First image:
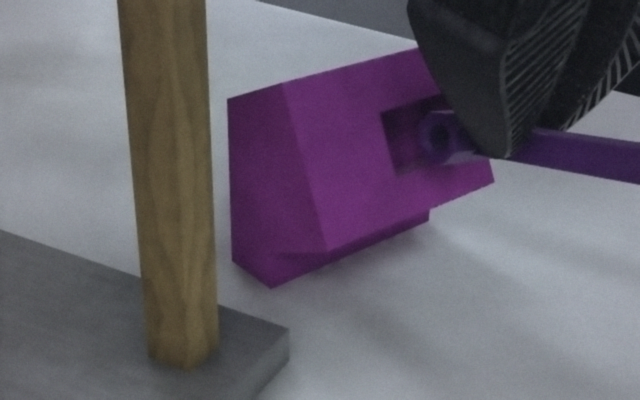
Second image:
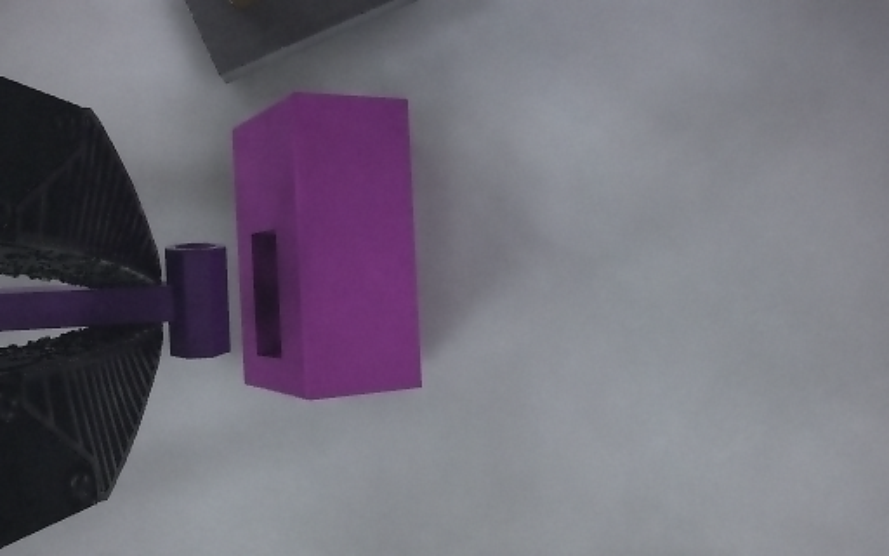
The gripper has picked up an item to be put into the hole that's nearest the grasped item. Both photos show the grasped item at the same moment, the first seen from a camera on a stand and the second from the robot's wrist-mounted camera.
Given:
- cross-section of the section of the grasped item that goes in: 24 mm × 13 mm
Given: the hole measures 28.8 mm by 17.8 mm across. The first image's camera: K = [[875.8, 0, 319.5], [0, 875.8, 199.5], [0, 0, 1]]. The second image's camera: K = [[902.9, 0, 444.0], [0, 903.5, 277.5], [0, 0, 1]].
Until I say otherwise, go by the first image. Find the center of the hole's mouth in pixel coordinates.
(425, 132)
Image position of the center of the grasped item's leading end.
(449, 132)
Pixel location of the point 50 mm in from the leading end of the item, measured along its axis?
(615, 159)
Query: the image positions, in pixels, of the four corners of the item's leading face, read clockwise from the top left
(418, 118), (479, 114), (477, 144), (416, 151)
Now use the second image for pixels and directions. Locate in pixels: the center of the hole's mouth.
(265, 294)
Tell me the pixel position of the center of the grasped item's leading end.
(228, 298)
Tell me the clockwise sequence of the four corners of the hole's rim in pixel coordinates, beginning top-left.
(251, 234), (275, 228), (281, 359), (257, 355)
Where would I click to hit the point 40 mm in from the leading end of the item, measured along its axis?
(35, 307)
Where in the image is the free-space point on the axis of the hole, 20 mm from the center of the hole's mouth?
(177, 298)
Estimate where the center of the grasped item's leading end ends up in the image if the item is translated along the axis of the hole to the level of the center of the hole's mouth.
(264, 296)
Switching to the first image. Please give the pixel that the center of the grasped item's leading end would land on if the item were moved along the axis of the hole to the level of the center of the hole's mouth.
(427, 135)
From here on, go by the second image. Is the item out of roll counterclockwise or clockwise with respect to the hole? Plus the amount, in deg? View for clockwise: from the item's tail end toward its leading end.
Clockwise, 10°
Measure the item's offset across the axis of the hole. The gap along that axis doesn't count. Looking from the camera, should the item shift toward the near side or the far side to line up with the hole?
Near side
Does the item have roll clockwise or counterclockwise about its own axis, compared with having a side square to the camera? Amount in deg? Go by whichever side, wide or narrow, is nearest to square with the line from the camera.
Clockwise, 10°
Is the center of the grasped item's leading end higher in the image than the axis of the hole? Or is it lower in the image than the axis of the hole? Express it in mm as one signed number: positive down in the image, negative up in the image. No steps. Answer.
0
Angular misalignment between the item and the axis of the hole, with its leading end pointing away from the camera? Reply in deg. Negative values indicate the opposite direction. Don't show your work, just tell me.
-14
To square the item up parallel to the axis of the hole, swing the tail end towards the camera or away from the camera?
Towards
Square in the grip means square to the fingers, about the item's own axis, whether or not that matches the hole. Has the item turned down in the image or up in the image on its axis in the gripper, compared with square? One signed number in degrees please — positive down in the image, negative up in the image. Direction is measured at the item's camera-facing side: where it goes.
11
